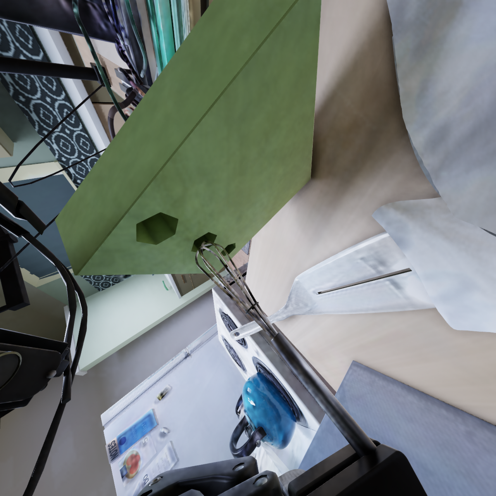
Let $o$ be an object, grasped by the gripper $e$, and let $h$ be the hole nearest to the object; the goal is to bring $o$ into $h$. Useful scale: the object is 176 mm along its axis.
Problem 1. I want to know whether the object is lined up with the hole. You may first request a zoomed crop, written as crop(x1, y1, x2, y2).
crop(150, 220, 280, 350)
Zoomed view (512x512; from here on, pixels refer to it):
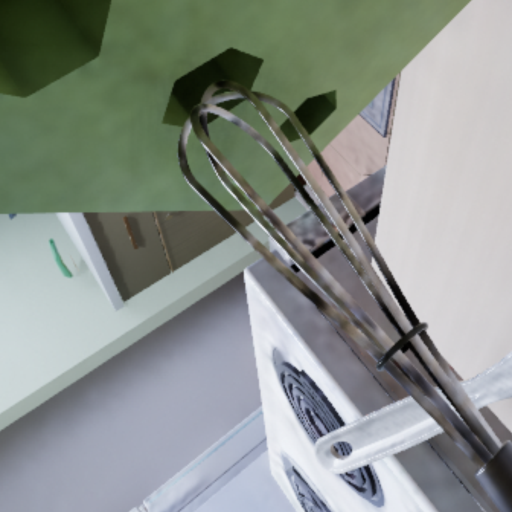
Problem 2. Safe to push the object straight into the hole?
Not yet. Tilt the object's tail end 3 degrees away from the camera, pivoting on its leading end. Shift the object 2 mm right and 6 mm away from the camera. Then slide it straight in.
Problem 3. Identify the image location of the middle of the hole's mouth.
[214, 90]
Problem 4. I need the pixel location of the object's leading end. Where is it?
[203, 98]
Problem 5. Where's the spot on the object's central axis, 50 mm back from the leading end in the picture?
[412, 359]
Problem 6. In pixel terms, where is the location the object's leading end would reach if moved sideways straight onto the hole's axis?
[224, 104]
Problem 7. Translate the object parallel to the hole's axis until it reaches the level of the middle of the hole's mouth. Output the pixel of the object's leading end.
[191, 83]
